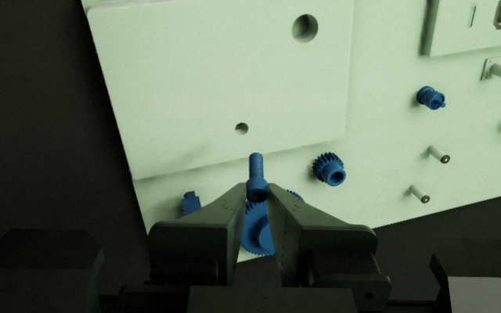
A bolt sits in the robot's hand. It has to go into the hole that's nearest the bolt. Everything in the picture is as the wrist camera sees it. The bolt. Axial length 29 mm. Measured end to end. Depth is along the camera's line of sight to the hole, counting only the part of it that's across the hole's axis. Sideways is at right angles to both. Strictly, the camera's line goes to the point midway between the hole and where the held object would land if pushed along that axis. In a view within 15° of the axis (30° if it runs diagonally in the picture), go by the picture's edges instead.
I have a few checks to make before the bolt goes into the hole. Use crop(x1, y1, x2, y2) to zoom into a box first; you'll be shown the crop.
crop(210, 90, 330, 210)
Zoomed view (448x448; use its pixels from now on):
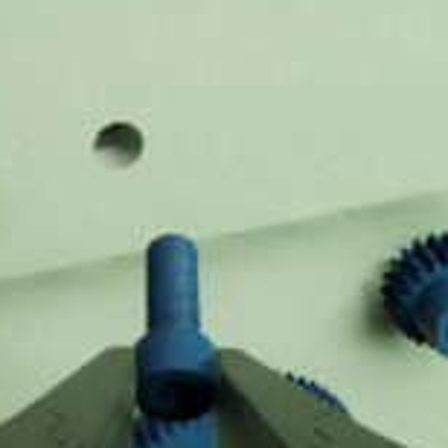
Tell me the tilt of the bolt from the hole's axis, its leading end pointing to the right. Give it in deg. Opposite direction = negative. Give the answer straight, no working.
19
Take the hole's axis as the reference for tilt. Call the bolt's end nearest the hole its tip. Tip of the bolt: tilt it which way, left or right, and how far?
19° to the left
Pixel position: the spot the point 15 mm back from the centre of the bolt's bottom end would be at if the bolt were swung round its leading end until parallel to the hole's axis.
[199, 302]
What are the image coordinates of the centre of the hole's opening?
[118, 146]
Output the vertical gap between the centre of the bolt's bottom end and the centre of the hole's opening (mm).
33.5
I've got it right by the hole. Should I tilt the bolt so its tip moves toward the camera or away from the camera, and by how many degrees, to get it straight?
Tip away from the camera, 9°
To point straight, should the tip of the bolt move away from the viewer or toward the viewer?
away
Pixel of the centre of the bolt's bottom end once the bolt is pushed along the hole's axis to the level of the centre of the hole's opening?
[120, 157]
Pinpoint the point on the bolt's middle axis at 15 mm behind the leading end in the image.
[173, 324]
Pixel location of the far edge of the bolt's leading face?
[182, 268]
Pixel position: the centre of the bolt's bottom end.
[172, 251]
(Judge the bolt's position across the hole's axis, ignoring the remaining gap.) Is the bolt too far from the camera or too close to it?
Too far from the camera, by 2.0 mm.
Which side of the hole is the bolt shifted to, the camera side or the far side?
The far side, 2.0 mm.
